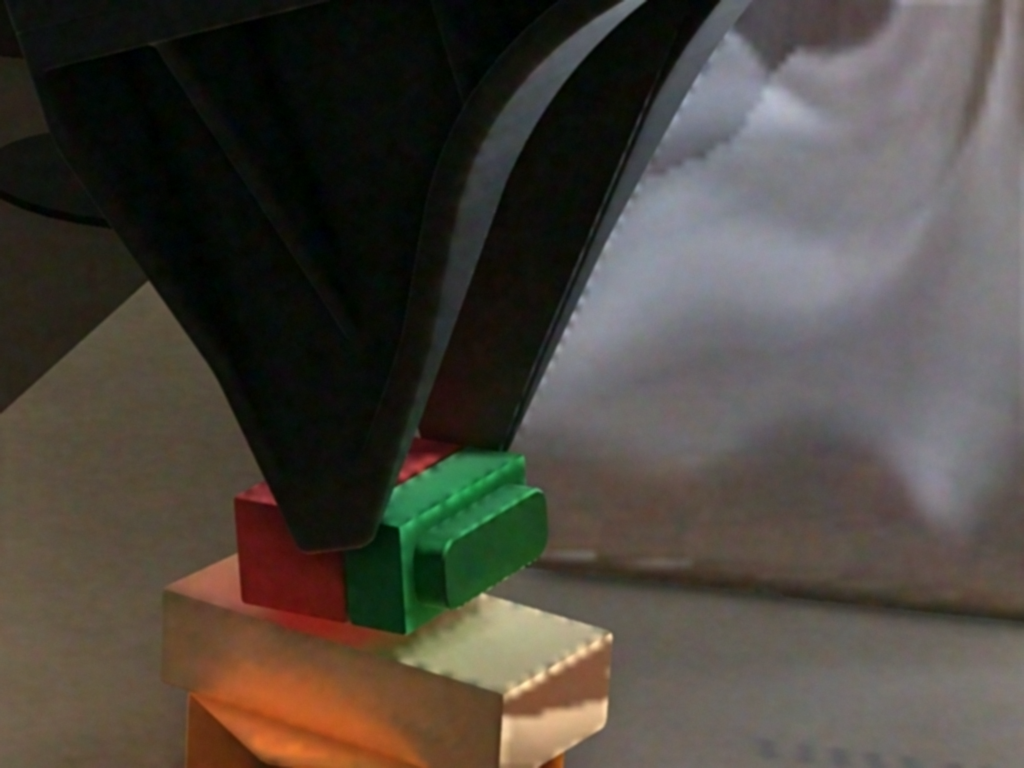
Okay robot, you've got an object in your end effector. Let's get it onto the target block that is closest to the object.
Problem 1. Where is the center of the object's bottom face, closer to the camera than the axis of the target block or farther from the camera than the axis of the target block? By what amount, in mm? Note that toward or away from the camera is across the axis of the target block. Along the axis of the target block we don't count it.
Closer, 0.9 mm

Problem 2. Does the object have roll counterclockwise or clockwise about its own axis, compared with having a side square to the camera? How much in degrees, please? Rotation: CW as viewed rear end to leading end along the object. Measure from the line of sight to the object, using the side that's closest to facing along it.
Clockwise, 35.7°

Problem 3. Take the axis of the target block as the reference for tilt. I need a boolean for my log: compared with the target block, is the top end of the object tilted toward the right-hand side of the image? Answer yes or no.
no

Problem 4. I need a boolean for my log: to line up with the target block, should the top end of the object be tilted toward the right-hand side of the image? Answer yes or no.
yes

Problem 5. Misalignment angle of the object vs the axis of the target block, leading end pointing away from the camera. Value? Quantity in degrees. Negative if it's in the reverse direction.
-0.1

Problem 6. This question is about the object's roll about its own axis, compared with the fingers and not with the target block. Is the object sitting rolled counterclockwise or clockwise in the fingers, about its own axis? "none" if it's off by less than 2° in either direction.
none

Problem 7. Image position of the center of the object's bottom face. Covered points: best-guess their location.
[387, 582]

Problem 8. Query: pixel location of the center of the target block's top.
[386, 607]

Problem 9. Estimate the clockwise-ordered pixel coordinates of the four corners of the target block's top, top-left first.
[157, 585], [279, 529], [617, 629], [504, 693]

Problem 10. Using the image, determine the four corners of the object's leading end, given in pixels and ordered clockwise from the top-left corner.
[239, 604], [369, 530], [531, 559], [406, 638]

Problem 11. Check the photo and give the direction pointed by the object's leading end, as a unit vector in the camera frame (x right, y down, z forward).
[0.05, 0.95, 0.32]

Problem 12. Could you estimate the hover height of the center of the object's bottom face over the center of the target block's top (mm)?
4.2 mm

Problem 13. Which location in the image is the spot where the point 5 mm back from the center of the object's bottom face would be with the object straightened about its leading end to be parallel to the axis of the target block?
[388, 548]

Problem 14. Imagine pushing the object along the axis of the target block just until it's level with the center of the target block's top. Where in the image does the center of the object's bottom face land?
[385, 610]
